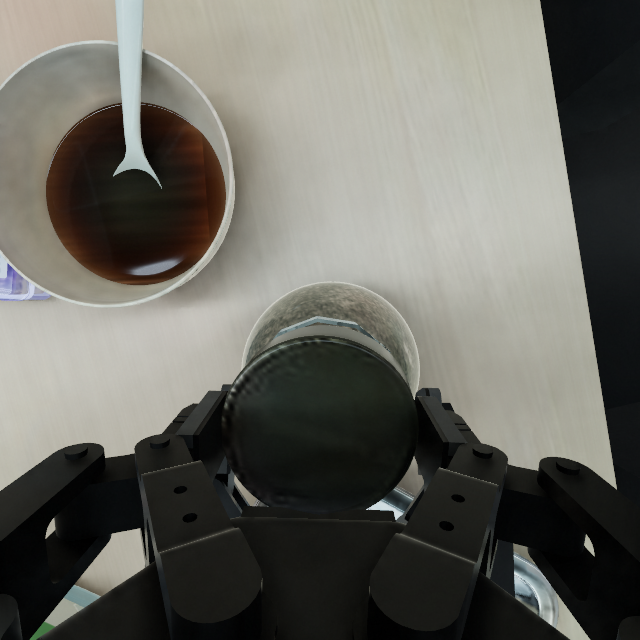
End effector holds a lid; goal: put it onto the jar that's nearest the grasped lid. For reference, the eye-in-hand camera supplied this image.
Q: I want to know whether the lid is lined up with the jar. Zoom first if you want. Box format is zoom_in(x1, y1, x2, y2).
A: zoom_in(150, 230, 490, 570)
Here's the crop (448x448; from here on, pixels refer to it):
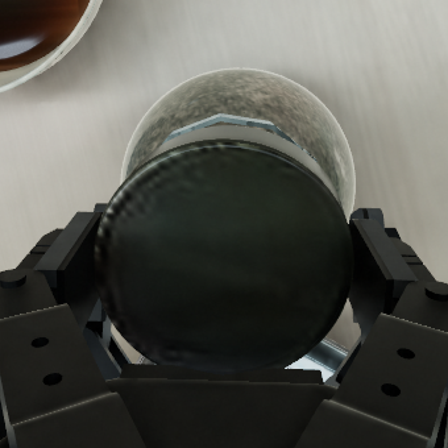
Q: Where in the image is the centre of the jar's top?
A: (230, 220)
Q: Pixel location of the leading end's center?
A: (228, 239)
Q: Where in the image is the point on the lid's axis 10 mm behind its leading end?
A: (228, 255)
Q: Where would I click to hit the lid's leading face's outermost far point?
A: (231, 345)
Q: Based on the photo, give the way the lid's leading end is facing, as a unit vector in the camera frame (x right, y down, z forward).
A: [0.01, -0.20, 0.98]
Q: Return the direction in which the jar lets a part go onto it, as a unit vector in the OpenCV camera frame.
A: [0.00, -0.07, 1.00]
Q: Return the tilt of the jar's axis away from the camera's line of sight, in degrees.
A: 14
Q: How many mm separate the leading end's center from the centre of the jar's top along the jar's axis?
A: Unclear from nearly end-on: roughly 0 to 14 mm. A look from the side would settle it.
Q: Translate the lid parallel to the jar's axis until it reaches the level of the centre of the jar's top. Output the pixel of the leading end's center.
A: (228, 235)
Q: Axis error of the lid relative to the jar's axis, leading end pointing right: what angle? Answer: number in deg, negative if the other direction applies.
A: 1
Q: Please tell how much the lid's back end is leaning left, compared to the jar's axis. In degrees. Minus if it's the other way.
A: 1
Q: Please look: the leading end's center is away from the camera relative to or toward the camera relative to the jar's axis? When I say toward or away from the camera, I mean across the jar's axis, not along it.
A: away
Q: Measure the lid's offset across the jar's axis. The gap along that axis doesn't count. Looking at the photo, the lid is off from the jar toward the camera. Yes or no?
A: No
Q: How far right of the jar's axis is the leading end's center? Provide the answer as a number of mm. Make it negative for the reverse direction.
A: -0.7
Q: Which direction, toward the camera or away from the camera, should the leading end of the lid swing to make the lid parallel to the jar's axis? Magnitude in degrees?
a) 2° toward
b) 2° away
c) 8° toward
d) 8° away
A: d
